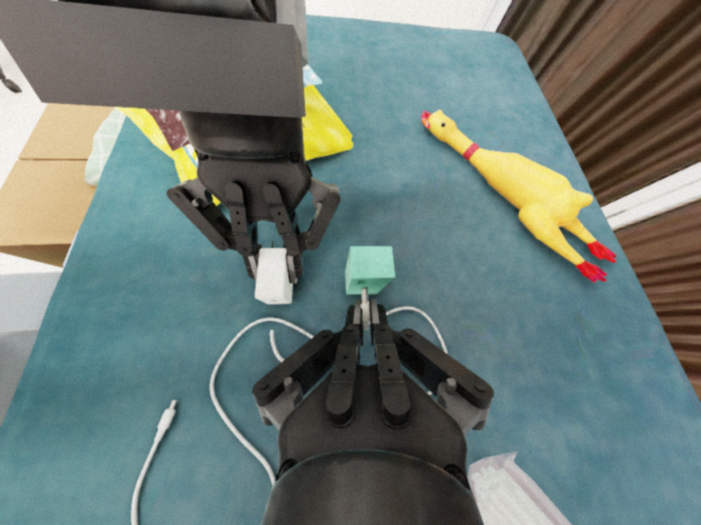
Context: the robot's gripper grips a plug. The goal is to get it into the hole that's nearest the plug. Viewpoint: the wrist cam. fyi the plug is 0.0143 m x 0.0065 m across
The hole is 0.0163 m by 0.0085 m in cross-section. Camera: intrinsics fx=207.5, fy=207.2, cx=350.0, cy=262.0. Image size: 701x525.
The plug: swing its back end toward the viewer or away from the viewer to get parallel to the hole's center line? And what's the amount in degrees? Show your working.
If it were straight, the plug would be seen about 78° from end-on
It's seen about 99° from end-on
Its back end leans 99 - 78 = 21° away from the viewer, so its leading end points toward the viewer
Answer: 21 degrees toward
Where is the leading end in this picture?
(364, 288)
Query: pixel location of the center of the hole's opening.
(362, 282)
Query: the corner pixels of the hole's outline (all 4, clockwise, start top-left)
(358, 280), (368, 279), (365, 284), (356, 284)
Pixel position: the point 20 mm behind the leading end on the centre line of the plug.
(365, 310)
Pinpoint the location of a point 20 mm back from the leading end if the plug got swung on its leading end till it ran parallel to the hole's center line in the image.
(366, 311)
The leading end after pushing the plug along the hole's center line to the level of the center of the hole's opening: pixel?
(364, 281)
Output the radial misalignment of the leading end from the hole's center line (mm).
2.8
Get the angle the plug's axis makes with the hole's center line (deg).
20
